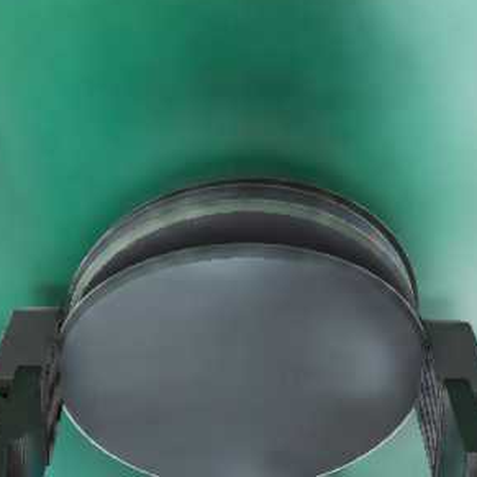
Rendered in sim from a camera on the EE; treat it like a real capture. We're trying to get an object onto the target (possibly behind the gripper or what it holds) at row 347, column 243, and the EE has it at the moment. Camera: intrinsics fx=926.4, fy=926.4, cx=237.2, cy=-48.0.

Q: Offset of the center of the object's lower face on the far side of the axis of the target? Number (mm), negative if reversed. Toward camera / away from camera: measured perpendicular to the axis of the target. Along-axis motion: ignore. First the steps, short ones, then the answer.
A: Leading end at (241, 368), target at (243, 347)
Gap along the axis ≈ 7.0 mm
Pushed straight on, it lands at (240, 335)
Its miss has a component of 11.3 px nearer to the camera
Scale that way ≈ 4.09 px/mm
Offset = 11.3 / 4.09 = 2.8 mm
Final answer: -2.8
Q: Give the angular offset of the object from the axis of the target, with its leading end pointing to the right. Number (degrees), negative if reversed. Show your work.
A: Leading end at (241, 368)
10 mm back along its center line: (242, 423)
If it were straight, that would be at (242, 419)
The difference has a component of 0.2 px to the left
At about 6.19 px/mm, that's 0.2 / 6.19 = 0.0 mm
Its rear end leans asin(0.0 / 10) = 0° that way
Final answer: 0
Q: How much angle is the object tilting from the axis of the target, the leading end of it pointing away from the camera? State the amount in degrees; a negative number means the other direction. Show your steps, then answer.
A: Leading end at (241, 368)
10 mm back along its center line: (242, 423)
If it were straight, that would be at (242, 419)
The difference has a component of 4.4 px further from the camera
At about 4.29 px/mm, that's 4.4 / 4.29 = 1.0 mm
Its rear end leans asin(1.0 / 10) = 6° that way, so its leading end points nearer to the camera
Final answer: -6
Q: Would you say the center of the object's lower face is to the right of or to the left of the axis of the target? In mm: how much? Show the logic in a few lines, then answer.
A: Leading end at (241, 368), target at (243, 347)
Gap along the axis ≈ 7.0 mm
Pushed straight on, it lands at (240, 335)
Its miss has a component of 3.0 px to the left
Scale that way ≈ 5.6 px/mm
Offset = 3.0 / 5.6 = 0.5 mm
Final answer: Left, 0.5 mm
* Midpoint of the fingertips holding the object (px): (241, 343)
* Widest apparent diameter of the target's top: 355 px
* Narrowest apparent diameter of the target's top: 258 px
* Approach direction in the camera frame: [-0.02, -0.42, 0.91]
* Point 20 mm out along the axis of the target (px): (246, 448)
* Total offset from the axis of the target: 2.8 mm
